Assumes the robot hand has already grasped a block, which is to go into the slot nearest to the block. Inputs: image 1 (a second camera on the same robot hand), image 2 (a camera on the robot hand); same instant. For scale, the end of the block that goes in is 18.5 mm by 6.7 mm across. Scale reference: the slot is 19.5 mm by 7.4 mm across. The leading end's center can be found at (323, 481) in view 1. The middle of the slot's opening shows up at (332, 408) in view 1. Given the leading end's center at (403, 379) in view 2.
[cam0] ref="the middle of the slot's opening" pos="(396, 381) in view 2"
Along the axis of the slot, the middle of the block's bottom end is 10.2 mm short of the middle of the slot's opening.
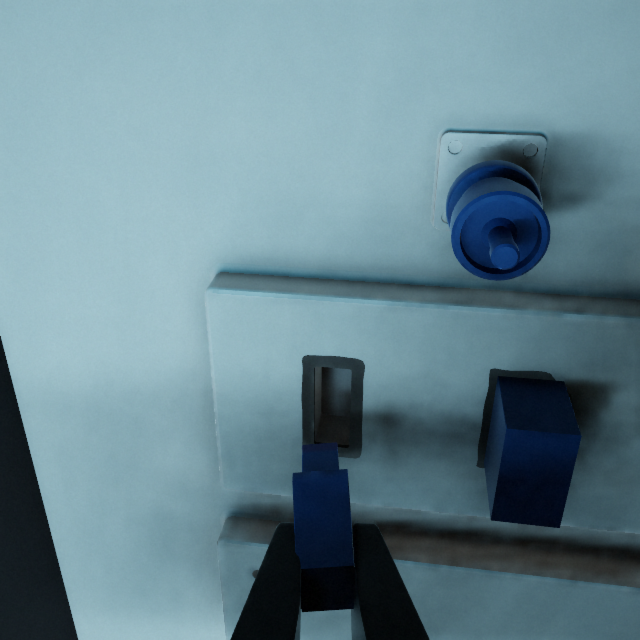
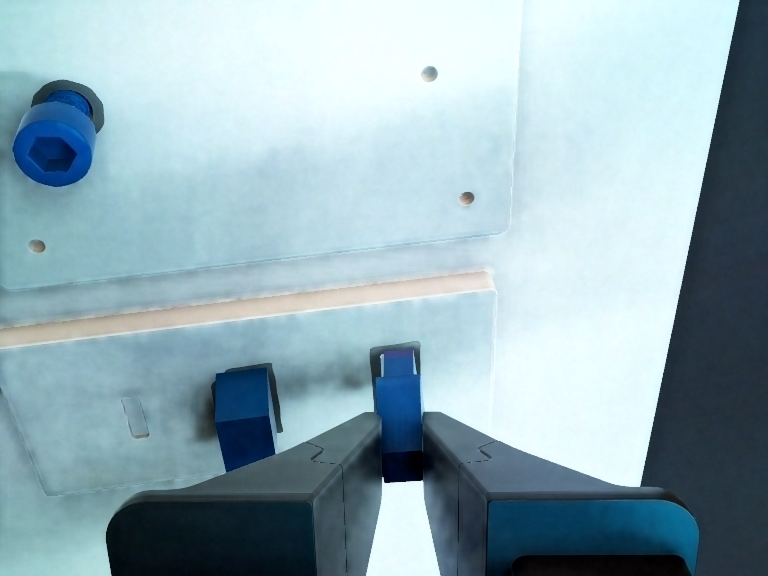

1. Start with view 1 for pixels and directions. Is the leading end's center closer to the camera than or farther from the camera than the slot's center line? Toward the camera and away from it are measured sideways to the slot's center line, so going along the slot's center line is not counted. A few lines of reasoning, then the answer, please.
View 1: leading end at (323, 481), slot at (332, 408)
View 2: leading end at (403, 379), slot at (396, 381)
Let g be the gap along the axis, d the offset away from view 1's camera, and s the offset to the right in view 1
s ≈ 1.3 mm
In view 1 it looks 14.1 mm out along the axis: 0.6 g + 0.8 d - 0.01 s = 14.1
In view 2 it looks -0.2 mm out along the axis: 0.69 g - 0.69 d - 0.2 s = -0.2
Solving: g = 10.1 mm, d = 10.0 mm
Answer: farther
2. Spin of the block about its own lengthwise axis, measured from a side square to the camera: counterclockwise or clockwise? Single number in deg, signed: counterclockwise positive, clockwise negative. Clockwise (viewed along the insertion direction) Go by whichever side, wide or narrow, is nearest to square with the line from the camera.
3
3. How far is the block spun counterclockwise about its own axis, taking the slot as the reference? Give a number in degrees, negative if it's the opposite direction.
5
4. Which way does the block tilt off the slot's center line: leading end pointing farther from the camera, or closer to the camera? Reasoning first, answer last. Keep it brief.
Leading end at (323, 481)
20 mm back along its center line: (326, 561)
If it were straight, that would be at (307, 562)
The difference has a component of 4.4 px closer to the camera
At about 4.15 px/mm, that's 4.4 / 4.15 = 1.1 mm
Its back end leans asin(1.1 / 20) = 3° that way, so its leading end points farther from the camera
Answer: farther
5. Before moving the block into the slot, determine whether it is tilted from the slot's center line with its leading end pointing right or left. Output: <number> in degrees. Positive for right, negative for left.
-9
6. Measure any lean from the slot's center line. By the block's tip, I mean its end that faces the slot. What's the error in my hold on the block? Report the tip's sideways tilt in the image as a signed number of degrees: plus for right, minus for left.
-9°
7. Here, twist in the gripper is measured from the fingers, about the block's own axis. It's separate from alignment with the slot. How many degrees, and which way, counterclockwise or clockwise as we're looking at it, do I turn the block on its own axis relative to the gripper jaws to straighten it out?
6 degrees clockwise
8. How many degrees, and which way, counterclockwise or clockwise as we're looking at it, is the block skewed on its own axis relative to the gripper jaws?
6 degrees counterclockwise
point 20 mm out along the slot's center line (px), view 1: (317, 475)
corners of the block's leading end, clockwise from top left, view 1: (302, 444), (337, 442), (343, 516), (310, 518)
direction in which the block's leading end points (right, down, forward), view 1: [-0.02, -0.45, 0.89]
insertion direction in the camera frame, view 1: [0.14, -0.47, 0.87]
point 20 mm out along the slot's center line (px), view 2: (409, 440)
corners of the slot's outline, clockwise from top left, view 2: (379, 354), (410, 350), (412, 407), (383, 411)
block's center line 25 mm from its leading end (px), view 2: (403, 463)
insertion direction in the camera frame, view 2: [-0.14, -0.59, 0.79]
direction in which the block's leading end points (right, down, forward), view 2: [0.02, -0.63, 0.78]
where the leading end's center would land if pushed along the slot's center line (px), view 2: (396, 350)
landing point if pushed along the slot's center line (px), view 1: (330, 448)
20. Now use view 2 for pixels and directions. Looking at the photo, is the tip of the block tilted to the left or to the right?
To the right.
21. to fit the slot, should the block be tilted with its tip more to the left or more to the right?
left
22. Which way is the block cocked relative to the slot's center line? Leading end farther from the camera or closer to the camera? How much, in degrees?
0 deg
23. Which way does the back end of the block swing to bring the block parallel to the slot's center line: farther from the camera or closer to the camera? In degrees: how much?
0 deg
